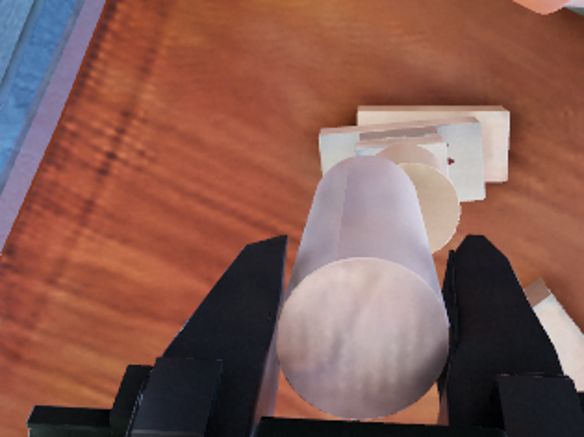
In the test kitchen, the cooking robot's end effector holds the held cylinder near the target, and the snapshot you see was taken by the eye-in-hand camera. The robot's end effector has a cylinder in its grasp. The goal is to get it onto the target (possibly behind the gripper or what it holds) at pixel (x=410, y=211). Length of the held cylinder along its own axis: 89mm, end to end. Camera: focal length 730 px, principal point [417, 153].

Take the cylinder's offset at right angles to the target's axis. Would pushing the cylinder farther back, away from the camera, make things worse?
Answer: No
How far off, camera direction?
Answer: 5.1 mm too close to the camera.
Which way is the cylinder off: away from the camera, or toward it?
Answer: toward
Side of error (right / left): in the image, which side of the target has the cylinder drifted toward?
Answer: Left
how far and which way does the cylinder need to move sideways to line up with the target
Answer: 12.7 mm right
